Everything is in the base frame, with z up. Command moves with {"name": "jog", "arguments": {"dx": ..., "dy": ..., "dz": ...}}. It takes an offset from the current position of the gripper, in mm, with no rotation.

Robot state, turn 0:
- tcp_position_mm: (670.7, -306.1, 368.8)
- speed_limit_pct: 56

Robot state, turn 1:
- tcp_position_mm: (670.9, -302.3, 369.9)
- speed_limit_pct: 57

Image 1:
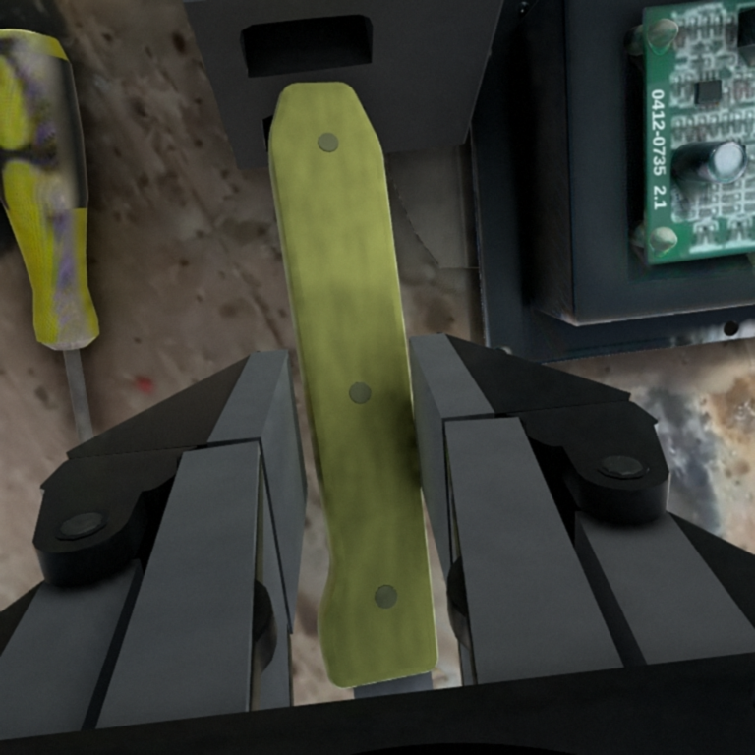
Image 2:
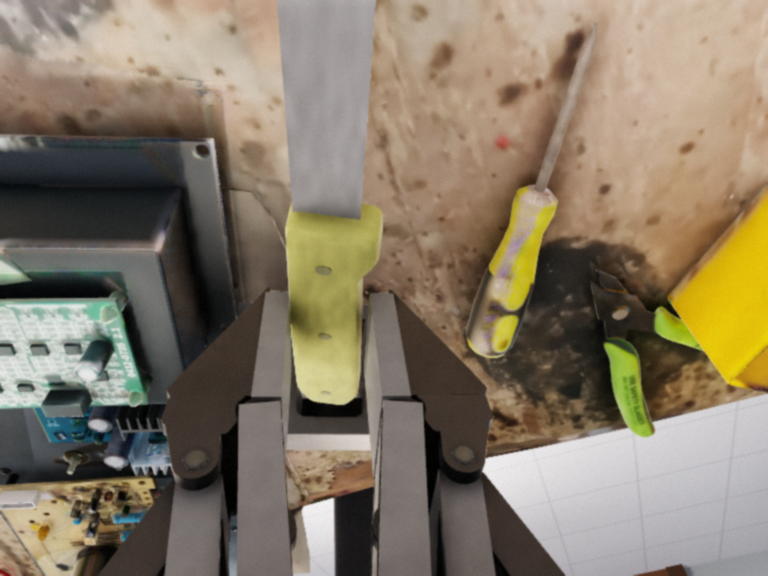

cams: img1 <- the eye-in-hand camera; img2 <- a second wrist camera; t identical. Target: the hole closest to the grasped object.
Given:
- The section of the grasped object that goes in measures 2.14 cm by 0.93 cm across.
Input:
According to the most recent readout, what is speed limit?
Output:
57%
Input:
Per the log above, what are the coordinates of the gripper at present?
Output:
(670.9, -302.3, 369.9)
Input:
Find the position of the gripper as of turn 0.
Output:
(670.7, -306.1, 368.8)
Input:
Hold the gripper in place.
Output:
{"name": "jog", "arguments": {"dx": 0.0, "dy": 0.0, "dz": 0.0}}
